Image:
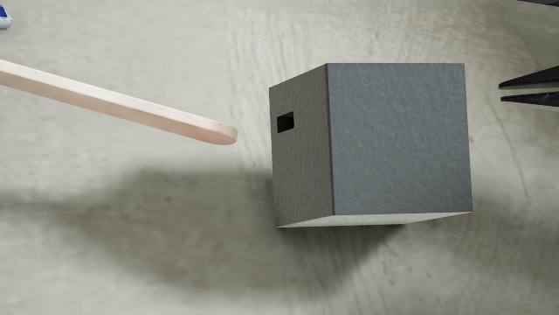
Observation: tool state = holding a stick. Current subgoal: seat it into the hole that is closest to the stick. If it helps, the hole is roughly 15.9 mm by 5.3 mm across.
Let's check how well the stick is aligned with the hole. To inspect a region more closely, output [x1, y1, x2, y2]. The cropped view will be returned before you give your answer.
[70, 0, 320, 250]
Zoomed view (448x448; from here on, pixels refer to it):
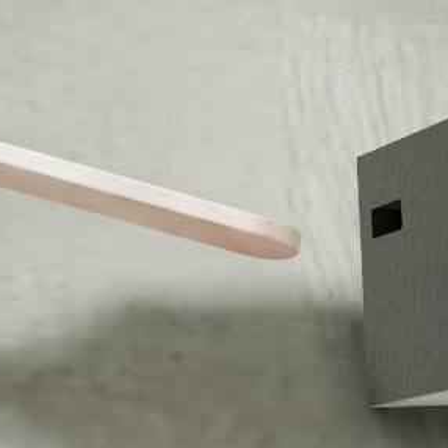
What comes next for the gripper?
Swing the stick's rear end 15.3° down in the image and 3.2° away from the camera, pivoting on its leading end. Roll it 5.0° clockwise, as seen from its rear end. Shift the stick 5.0 mm up in the image. Then push it straight in.
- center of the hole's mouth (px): [386, 219]
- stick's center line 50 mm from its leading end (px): [30, 173]
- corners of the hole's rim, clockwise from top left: [371, 209], [400, 198], [402, 228], [372, 239]
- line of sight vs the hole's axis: 70.3°
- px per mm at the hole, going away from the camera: 1.9
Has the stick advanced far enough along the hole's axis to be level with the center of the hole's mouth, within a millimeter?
no
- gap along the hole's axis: 16.9 mm
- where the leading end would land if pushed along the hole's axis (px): [387, 247]
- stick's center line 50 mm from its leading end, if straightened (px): [17, 251]
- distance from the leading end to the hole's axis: 5.0 mm
